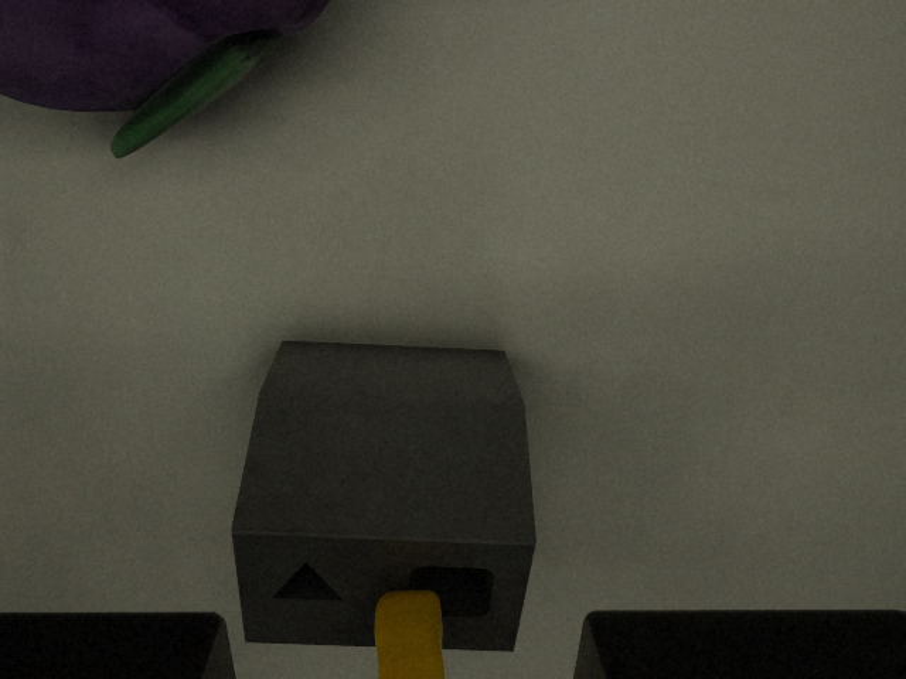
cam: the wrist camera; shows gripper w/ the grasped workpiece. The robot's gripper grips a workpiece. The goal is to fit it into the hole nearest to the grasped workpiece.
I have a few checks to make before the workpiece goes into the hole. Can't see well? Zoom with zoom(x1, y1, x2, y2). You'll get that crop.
zoom(290, 439, 530, 679)
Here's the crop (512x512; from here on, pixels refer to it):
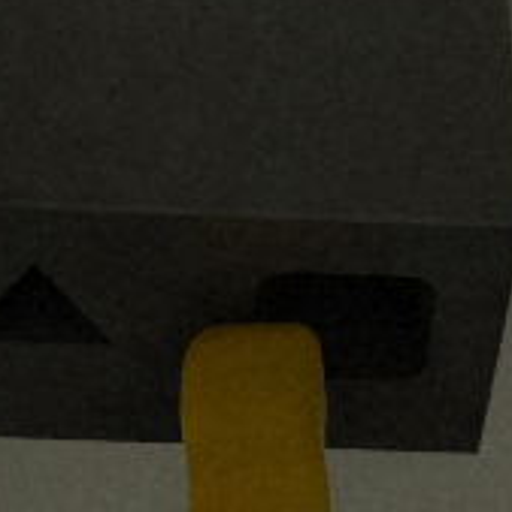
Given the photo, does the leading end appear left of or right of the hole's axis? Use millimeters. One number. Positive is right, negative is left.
-7
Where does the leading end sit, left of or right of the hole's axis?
Left
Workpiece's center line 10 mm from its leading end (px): (257, 453)
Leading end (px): (258, 349)
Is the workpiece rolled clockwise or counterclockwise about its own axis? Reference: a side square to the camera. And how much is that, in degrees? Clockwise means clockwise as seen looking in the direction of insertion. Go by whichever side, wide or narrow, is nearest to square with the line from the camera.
5.0 degrees counterclockwise
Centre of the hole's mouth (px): (342, 327)
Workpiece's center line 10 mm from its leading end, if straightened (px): (255, 452)
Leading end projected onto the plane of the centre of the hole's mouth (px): (259, 330)
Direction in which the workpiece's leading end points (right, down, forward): [-0.02, -0.67, 0.74]
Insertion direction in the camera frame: [-0.01, -0.66, 0.75]
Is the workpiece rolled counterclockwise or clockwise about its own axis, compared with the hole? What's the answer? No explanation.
Counterclockwise
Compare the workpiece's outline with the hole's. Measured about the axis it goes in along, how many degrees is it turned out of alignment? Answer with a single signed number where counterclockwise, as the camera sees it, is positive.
+7.1 degrees
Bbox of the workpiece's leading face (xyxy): [191, 310, 323, 386]
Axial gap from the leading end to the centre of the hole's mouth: 2 mm
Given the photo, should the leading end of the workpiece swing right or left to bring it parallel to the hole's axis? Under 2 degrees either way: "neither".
neither
